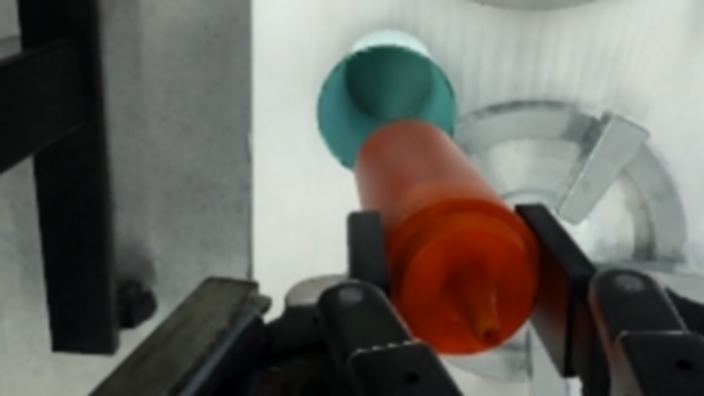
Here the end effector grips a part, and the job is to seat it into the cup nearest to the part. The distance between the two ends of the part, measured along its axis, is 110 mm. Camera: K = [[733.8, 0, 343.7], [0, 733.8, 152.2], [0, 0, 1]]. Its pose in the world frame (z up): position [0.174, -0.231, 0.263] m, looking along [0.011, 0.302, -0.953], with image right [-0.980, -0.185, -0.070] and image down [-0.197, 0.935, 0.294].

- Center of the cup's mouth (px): (386,114)
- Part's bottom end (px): (407,170)
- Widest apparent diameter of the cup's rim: 133 px
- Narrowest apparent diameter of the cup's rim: 129 px
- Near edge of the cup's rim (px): (386,48)
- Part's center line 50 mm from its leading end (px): (433,223)
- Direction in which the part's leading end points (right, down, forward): [-0.05, -0.24, 0.97]
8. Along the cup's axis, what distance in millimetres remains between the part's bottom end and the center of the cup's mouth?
Unclear when looking along the axis: about 1 to 27 mm. A side view would settle it.
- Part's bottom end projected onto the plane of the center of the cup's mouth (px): (406,153)
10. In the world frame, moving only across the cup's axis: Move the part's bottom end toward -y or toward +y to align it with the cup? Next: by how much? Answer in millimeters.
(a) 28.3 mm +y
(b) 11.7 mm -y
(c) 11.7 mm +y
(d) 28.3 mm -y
b
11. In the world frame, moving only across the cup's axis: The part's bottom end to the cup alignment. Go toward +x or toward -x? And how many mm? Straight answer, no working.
+x, 9.4 mm
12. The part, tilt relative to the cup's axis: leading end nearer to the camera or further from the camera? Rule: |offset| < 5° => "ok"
ok
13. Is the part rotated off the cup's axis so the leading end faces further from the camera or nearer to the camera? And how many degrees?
Further, 3°
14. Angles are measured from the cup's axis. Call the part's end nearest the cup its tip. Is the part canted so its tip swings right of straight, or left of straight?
Left
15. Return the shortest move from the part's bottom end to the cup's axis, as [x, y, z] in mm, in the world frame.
[9.4, -11.7, 0.0]
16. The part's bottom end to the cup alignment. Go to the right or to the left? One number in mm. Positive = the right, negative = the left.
-6.9
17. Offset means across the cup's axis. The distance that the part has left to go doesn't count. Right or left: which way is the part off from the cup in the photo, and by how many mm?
Right, 6.9 mm
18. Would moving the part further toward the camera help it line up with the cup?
Yes
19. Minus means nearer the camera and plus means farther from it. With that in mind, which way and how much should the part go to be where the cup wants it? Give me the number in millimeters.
-13.4 mm
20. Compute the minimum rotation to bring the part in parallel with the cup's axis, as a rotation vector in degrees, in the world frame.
[-4, 6, 0]
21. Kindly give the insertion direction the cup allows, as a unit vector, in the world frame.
[0.00, 0.00, -1.00]
